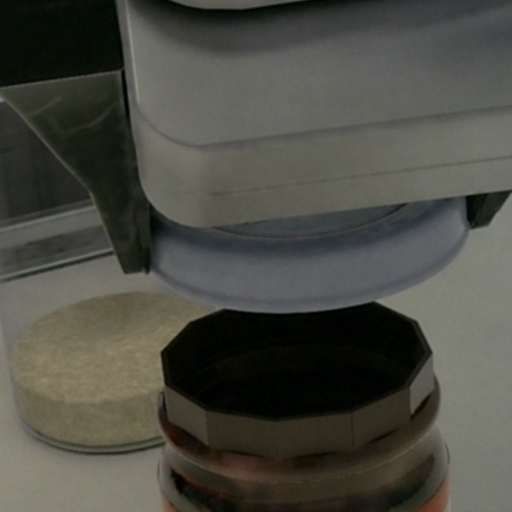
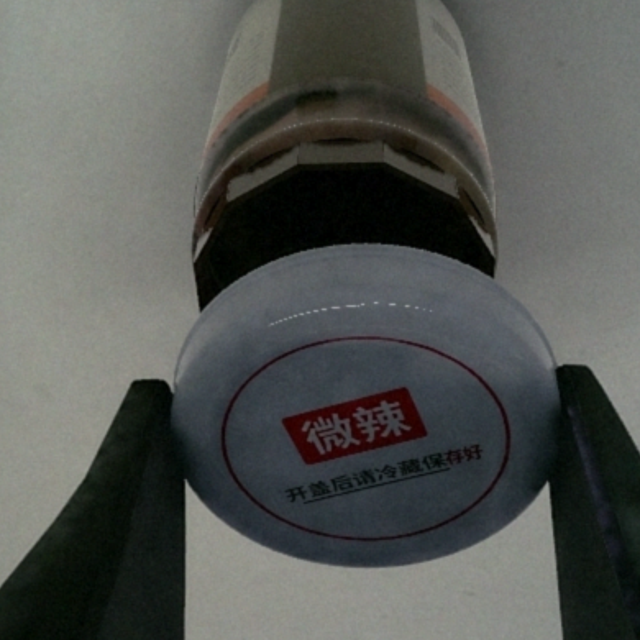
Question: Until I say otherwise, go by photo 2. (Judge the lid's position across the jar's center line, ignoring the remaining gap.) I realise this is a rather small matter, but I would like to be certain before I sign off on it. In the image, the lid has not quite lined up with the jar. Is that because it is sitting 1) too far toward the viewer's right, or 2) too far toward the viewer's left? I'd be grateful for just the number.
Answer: 1
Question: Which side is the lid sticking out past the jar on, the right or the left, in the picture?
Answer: right
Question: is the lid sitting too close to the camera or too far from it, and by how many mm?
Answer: too far from the camera, 2.5 mm
